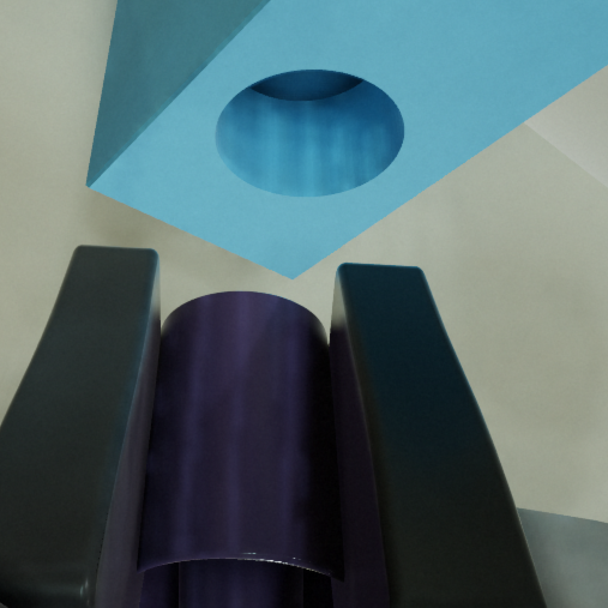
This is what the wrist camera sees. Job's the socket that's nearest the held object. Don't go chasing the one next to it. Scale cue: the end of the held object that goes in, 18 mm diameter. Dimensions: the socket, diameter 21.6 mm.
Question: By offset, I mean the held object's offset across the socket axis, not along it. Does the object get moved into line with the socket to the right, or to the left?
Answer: right

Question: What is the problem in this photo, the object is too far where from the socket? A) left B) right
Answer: A

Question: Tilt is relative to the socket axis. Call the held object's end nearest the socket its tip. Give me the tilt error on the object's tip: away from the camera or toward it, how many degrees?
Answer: Away from the camera, 2°

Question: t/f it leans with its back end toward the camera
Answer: true

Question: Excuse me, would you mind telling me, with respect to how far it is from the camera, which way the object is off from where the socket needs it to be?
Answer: Too near the camera

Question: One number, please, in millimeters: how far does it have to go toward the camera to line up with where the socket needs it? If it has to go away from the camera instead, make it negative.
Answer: -2.9 mm

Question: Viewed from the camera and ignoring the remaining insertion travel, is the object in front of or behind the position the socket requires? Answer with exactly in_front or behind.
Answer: in_front
